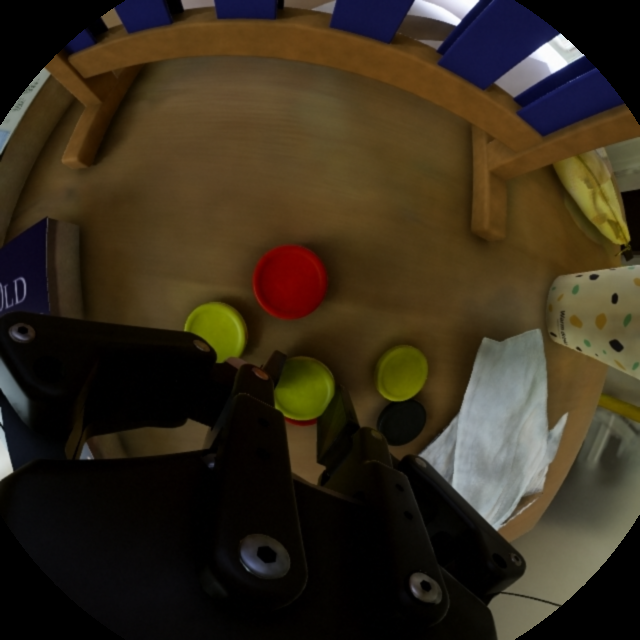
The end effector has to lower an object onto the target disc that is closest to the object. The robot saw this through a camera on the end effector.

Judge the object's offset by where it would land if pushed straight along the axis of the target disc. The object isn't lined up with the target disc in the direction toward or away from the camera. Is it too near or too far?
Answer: Too near
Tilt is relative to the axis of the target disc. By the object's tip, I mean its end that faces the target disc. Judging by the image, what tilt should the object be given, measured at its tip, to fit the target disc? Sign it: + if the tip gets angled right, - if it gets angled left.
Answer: -6°
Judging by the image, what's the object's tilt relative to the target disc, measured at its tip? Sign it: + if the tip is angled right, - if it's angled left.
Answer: 6°
